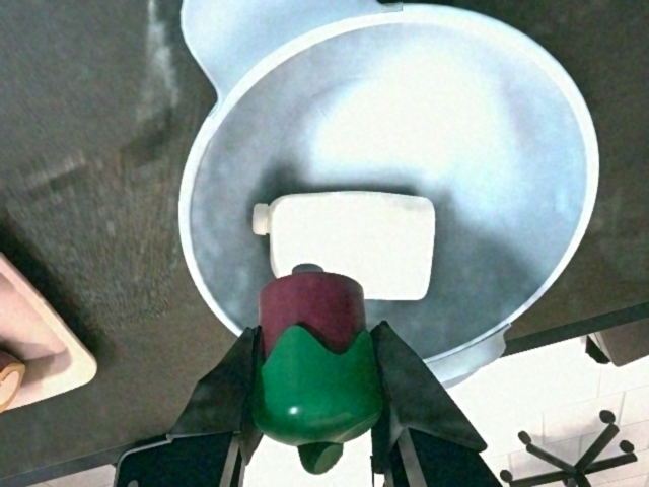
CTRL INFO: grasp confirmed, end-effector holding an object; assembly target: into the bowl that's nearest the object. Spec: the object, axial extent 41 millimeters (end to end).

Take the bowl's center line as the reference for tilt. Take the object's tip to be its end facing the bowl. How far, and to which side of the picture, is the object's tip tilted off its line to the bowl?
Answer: 5° to the right
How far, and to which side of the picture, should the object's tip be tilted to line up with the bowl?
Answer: 5° to the left
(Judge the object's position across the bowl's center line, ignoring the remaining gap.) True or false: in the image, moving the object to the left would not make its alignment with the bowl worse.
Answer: False
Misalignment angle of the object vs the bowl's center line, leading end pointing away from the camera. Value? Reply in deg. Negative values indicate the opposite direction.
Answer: -23
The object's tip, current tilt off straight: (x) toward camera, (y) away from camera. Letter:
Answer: x
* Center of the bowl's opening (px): [391, 243]
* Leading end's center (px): [311, 293]
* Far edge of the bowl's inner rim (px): [408, 363]
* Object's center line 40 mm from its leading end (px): [320, 470]
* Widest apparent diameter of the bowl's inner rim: 405 px
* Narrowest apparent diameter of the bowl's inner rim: 334 px
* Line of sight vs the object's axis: 65 degrees
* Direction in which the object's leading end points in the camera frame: [-0.07, -0.85, 0.53]
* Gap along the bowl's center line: 17 mm
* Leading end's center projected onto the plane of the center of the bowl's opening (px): [308, 255]
